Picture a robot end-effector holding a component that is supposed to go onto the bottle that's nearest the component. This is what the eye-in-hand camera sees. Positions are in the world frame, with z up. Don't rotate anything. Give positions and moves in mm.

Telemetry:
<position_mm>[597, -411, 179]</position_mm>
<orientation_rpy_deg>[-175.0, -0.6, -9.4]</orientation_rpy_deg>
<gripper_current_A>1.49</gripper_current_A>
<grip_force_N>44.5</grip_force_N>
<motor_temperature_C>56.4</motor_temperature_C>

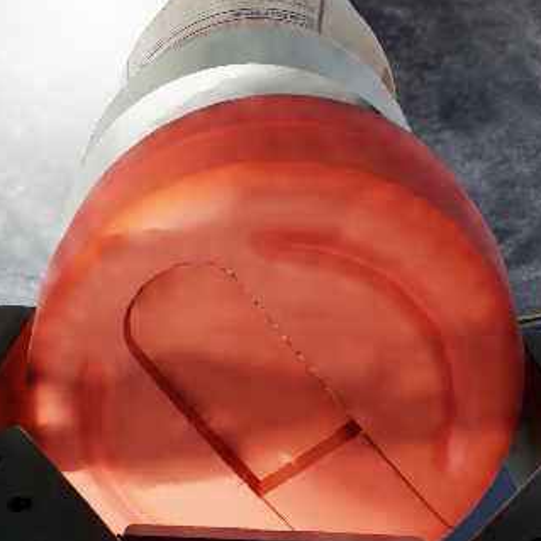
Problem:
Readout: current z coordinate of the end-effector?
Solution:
179
